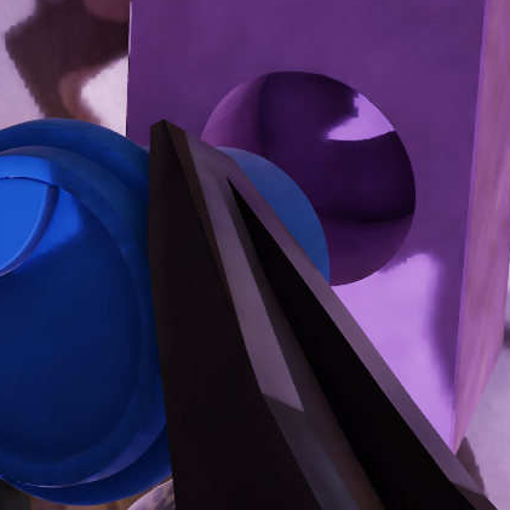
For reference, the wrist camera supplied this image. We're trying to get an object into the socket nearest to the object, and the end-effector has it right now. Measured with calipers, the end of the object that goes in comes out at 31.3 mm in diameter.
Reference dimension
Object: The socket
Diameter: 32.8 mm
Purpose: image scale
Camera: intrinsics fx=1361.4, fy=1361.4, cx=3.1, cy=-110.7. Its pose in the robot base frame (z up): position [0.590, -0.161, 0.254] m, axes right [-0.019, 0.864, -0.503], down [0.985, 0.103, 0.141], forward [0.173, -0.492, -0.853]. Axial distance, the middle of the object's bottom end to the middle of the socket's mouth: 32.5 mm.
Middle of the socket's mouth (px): (302, 178)
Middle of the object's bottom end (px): (233, 255)
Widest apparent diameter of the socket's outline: 232 px
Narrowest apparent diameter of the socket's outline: 198 px
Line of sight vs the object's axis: 29°
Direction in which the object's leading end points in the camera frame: [0.61, 0.07, 0.79]
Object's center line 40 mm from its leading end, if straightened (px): (91, 401)
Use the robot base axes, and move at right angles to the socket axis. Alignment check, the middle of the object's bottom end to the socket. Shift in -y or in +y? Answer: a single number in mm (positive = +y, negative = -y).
-1.6
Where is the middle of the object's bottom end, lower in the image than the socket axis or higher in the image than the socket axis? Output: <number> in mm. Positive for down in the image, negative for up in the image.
-1.2
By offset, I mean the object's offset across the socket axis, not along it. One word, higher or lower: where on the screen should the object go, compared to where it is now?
lower
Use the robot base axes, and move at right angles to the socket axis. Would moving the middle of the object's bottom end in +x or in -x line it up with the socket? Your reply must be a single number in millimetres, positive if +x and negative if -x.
1.2
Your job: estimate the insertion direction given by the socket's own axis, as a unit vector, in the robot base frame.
[0.00, 0.00, -1.00]
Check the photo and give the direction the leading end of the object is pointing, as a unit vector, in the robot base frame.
[0.20, 0.14, -0.97]
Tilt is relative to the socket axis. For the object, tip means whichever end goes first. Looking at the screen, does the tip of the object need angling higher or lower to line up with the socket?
Higher
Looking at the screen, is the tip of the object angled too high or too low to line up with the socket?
Too low
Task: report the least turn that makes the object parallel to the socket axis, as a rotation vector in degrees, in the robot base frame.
[-8, 11, 0]
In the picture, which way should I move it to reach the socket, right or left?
left
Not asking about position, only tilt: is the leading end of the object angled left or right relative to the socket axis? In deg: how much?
Right, 8°
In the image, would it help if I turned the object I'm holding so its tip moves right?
No
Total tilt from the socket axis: 14°
